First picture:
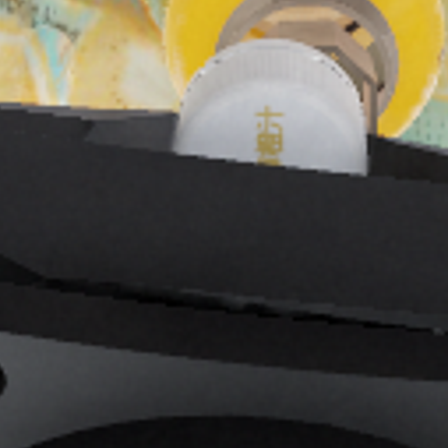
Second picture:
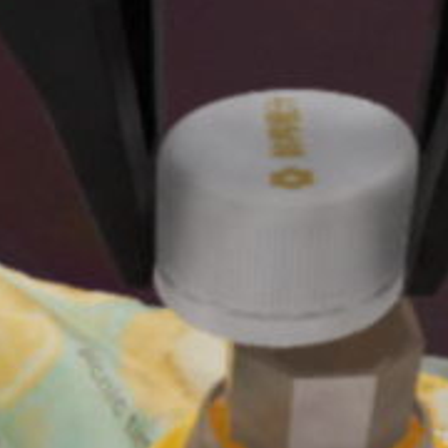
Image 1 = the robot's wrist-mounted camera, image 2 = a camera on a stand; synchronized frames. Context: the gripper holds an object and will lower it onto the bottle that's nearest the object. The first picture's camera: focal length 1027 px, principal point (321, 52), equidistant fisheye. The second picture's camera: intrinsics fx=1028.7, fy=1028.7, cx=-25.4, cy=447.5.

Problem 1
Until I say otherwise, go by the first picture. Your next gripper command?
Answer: Move the object 0.66 cm right and 0.06 cm away from the camera. Then guide it straight on.
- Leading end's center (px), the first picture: (270, 125)
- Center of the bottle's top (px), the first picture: (309, 112)
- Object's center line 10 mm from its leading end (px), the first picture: (270, 150)
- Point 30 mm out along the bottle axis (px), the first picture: (313, 187)
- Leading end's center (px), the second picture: (274, 276)
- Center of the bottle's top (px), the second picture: (322, 323)
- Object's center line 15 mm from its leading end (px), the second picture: (282, 171)
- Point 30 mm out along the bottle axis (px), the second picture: (346, 107)
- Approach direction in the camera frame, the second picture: [0.12, 0.75, 0.64]
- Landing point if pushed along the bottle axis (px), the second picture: (271, 322)
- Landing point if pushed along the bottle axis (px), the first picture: (271, 109)
